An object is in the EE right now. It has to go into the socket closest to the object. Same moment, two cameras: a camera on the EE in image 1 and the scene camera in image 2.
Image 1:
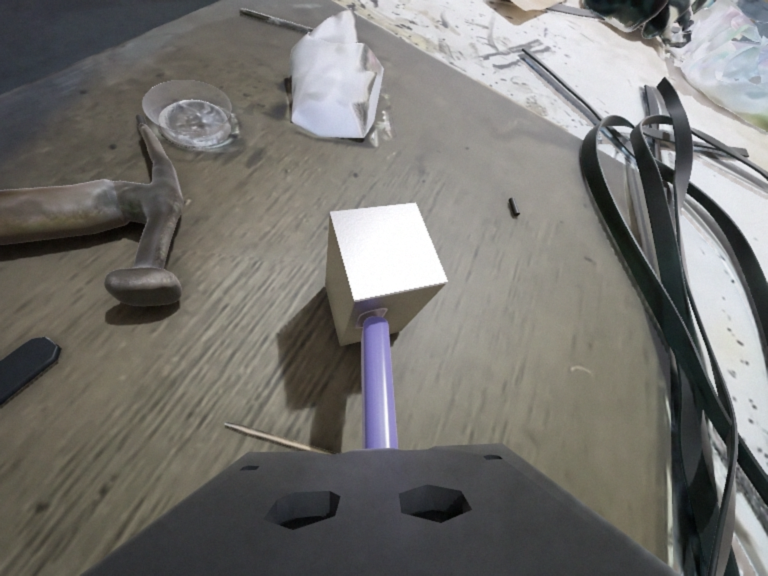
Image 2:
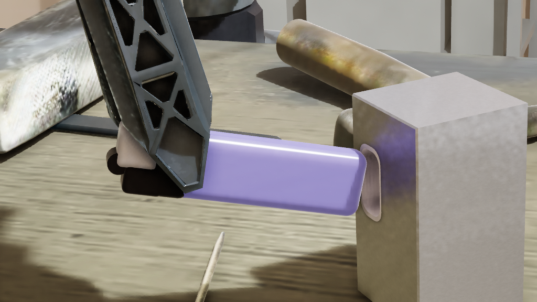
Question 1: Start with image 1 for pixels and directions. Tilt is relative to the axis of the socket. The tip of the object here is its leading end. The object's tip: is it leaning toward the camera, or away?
away
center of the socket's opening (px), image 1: (370, 318)
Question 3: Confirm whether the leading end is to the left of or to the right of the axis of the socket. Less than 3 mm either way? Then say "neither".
neither
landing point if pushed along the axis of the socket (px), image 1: (371, 318)
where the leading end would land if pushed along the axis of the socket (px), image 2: (371, 181)
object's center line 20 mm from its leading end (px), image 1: (375, 367)
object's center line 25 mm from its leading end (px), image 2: (287, 175)
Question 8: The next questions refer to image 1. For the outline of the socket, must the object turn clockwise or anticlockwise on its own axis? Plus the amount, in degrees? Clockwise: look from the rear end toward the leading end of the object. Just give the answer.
2.4° clockwise
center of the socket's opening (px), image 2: (370, 182)
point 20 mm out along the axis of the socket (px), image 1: (382, 361)
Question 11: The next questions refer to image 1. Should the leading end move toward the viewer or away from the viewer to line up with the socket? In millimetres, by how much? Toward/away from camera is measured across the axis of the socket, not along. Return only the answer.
0.5 mm away
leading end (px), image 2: (360, 183)
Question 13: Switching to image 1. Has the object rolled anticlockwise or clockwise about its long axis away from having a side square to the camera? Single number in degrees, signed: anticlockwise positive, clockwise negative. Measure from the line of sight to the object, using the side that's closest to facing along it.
-6.9
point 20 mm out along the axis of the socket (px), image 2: (316, 195)
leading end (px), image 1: (373, 326)
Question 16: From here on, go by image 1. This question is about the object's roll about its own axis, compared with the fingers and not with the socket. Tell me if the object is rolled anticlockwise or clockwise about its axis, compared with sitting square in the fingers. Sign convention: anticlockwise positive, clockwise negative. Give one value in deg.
-7.5
